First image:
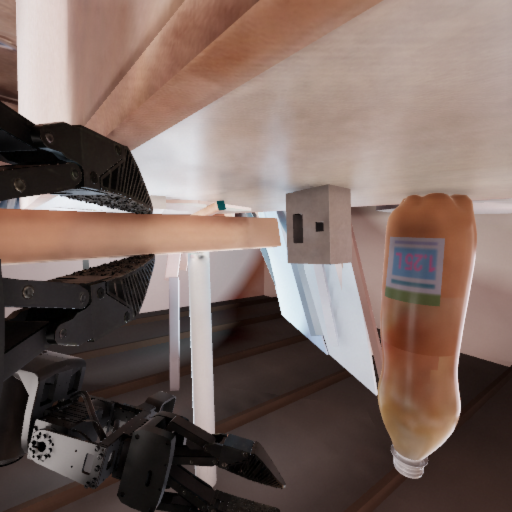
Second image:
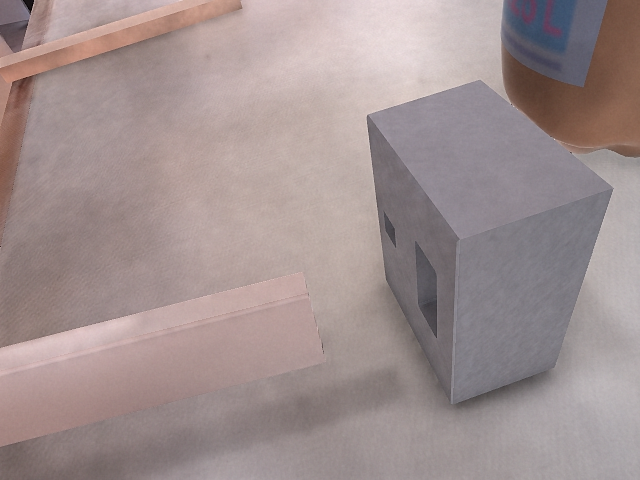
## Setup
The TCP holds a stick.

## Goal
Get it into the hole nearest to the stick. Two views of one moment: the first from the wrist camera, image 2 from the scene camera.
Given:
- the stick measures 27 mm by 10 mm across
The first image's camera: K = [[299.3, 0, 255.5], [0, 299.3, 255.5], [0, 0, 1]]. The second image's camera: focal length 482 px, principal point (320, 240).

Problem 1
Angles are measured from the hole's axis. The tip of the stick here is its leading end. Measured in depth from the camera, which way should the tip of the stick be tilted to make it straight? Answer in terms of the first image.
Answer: Toward the camera

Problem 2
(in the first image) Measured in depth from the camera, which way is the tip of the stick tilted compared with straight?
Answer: Away from the camera

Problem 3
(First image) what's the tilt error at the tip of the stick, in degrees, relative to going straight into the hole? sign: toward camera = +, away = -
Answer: -5°

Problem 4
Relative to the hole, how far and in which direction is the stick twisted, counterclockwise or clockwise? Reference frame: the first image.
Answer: It's twisted 7° counterclockwise.

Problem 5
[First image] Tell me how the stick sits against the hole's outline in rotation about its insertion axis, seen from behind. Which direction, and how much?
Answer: Counterclockwise, 7 degrees

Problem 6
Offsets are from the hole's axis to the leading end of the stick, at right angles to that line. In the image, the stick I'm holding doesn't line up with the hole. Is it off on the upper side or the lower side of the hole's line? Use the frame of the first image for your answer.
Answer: lower

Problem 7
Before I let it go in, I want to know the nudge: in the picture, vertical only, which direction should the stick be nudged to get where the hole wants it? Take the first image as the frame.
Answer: Up

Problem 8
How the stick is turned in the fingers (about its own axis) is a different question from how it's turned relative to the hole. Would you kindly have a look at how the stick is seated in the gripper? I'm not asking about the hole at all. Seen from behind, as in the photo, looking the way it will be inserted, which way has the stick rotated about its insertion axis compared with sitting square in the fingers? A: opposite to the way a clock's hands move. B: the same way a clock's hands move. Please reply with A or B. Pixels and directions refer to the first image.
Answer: A

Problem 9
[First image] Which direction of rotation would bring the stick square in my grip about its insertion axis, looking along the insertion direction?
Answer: Clockwise
